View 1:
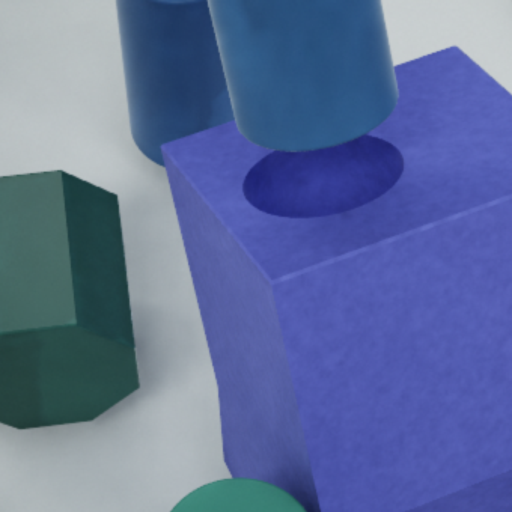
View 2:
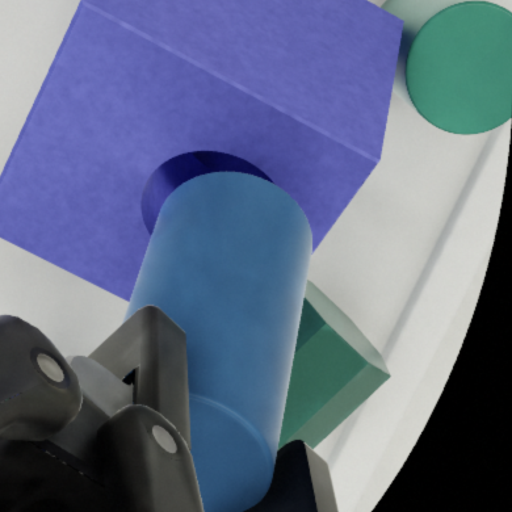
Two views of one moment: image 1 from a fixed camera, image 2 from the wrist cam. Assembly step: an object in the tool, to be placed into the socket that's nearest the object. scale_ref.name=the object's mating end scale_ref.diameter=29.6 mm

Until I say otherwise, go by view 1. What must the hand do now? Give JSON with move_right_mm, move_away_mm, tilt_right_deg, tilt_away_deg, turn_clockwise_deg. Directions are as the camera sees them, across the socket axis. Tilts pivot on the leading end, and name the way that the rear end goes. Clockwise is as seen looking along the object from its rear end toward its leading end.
{"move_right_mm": -1.3, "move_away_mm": 13.0, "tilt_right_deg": 1, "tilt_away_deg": 1, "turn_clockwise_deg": 0}
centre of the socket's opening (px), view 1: [323, 174]
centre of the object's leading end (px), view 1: [317, 109]
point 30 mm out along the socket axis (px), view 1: [294, 32]
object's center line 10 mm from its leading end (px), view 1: [307, 60]
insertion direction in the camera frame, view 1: [0.14, 0.83, 0.54]
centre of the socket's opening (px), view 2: [213, 214]
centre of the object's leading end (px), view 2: [234, 236]
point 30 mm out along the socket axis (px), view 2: [184, 306]
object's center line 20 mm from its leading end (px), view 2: [217, 302]
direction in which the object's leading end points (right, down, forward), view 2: [0.16, -0.65, 0.74]
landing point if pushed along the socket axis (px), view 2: [252, 175]
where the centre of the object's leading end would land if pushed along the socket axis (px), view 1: [337, 207]
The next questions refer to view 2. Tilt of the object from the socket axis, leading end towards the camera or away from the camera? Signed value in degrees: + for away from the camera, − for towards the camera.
0.9
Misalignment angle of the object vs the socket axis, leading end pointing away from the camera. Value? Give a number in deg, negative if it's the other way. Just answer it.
0.9
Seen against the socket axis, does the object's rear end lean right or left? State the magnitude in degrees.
1.3 degrees right
